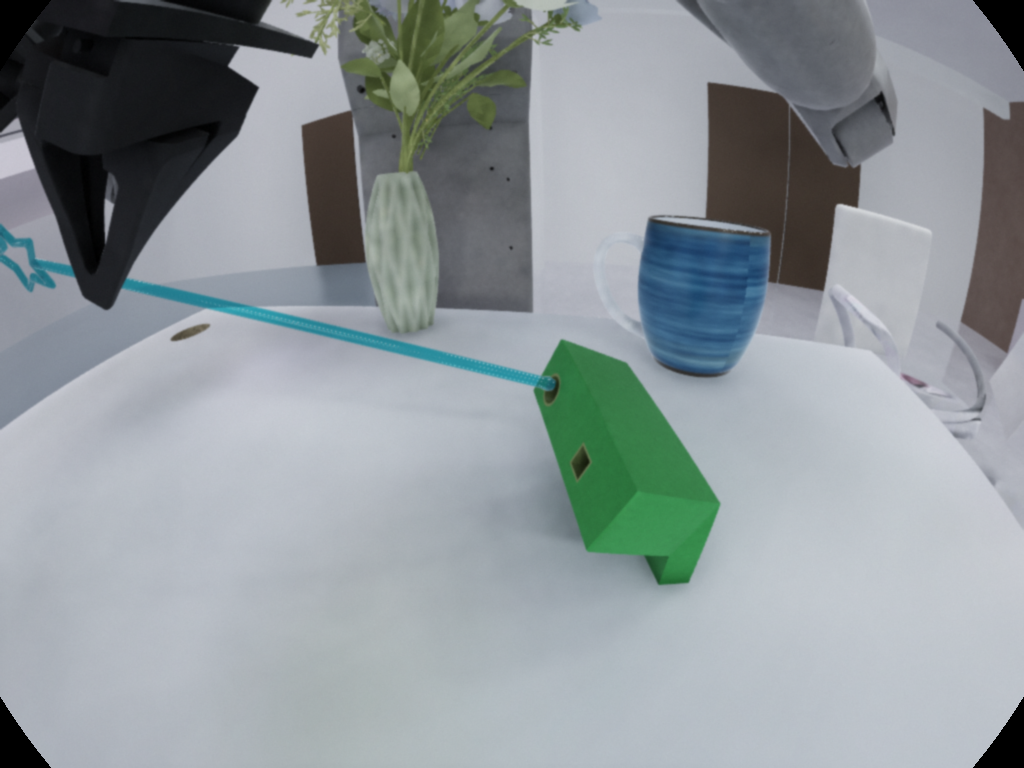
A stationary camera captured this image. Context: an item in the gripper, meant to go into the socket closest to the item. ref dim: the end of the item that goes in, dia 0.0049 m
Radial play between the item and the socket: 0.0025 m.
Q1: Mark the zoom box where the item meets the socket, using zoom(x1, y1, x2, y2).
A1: zoom(480, 320, 600, 440)
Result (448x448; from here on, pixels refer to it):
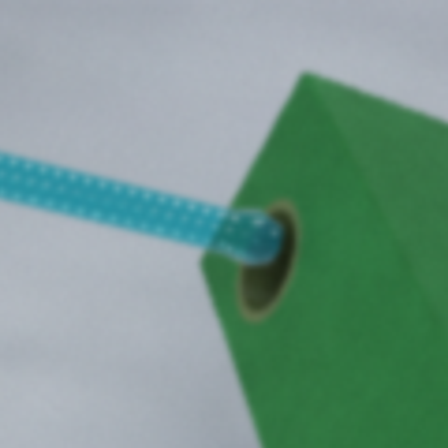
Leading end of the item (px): [278, 243]
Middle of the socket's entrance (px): [267, 260]
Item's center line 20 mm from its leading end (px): [73, 193]
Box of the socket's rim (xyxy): [241, 209, 294, 311]
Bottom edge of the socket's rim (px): [252, 311]
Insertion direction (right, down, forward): [0.90, 0.26, 0.34]
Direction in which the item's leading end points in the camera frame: [0.92, 0.22, 0.31]

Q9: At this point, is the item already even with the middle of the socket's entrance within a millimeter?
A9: Yes
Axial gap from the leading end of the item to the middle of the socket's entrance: 0.8 mm
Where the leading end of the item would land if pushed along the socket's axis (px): [285, 245]

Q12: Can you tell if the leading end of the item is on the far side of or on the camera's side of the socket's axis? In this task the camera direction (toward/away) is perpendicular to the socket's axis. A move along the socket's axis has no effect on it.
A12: Camera's side

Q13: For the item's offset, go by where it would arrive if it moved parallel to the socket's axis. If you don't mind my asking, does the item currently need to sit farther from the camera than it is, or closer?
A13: farther

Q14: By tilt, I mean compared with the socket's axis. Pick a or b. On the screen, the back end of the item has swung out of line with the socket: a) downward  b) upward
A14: a

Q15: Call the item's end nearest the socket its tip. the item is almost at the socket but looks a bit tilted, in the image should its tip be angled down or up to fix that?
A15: its tip should be angled down.
